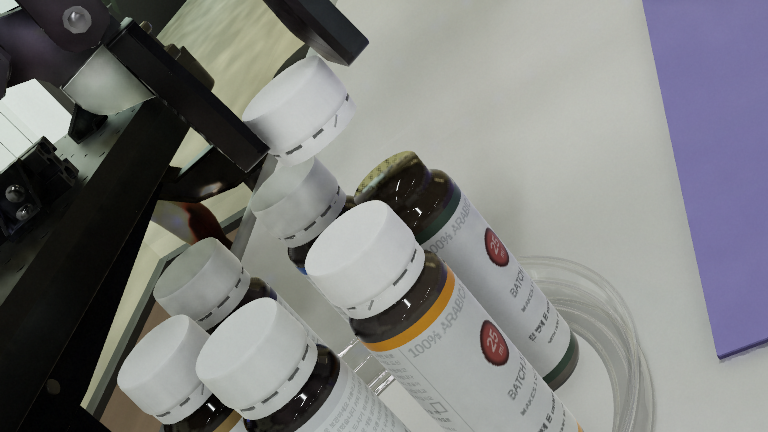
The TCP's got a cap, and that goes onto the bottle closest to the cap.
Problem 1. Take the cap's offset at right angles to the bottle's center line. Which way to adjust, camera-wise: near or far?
Far.

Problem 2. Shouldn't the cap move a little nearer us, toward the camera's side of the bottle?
No

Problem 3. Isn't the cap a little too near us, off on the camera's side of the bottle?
Yes

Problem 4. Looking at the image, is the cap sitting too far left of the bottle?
Yes
